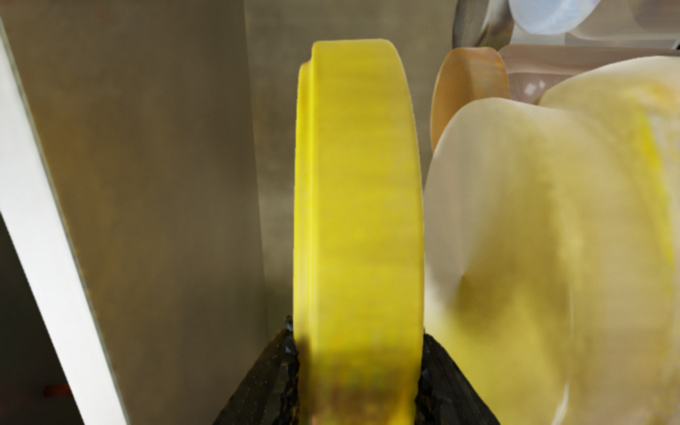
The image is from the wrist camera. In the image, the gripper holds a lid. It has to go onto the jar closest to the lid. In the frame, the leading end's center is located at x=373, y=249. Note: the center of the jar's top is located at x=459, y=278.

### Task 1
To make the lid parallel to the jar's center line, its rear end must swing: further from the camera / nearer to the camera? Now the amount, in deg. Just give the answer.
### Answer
nearer, 1 deg

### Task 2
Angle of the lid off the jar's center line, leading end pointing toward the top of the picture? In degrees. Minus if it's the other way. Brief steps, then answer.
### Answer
Leading end at x=373, y=249
20 mm back along its center line: x=307, y=250
If it were straight, that would be at x=307, y=251
The difference has a component of 1.0 px toward the top of the picture
At about 3.35 px/mm, that's 1.0 / 3.35 = 0.3 mm
Its rear end leans asin(0.3 / 20) = 1° that way, so its leading end points toward the bottom of the picture
=> -1

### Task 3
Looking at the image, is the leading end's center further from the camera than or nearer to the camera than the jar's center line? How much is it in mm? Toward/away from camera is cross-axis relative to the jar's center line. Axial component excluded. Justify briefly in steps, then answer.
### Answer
Leading end at x=373, y=249, jar at x=459, y=278
Gap along the axis ≈ 28.0 mm
Pushed straight on, it lands at x=463, y=248
Its miss has a component of 5.9 px nearer to the camera
Scale that way ≈ 1.16 px/mm
Offset = 5.9 / 1.16 = 5.1 mm
=> nearer, 5.1 mm
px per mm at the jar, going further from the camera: 1.1
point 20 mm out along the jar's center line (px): x=397, y=279
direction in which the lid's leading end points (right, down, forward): [1.00, 0.00, 0.06]
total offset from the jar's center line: 10.5 mm
